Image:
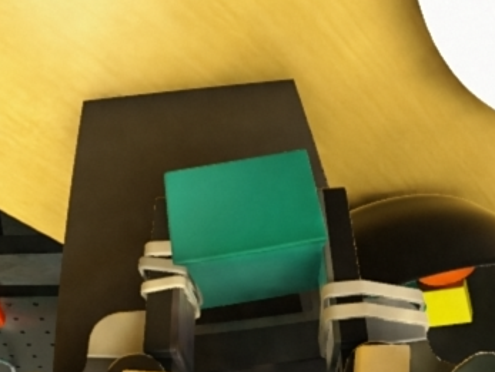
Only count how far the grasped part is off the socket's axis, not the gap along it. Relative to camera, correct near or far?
Near
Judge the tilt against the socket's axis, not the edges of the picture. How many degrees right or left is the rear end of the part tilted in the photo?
3° left.
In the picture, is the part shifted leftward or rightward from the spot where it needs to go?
It's shifted rightward.
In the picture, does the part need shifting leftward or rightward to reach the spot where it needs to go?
It needs shifting leftward.
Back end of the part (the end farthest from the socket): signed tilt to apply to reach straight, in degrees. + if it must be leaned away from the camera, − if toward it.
15°
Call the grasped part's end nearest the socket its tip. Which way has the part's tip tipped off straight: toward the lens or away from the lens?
Away from the lens, by 15°.
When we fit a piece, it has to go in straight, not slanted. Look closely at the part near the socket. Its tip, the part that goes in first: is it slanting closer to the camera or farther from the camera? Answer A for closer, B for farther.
B
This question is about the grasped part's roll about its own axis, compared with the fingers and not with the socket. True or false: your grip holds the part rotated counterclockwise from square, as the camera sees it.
True
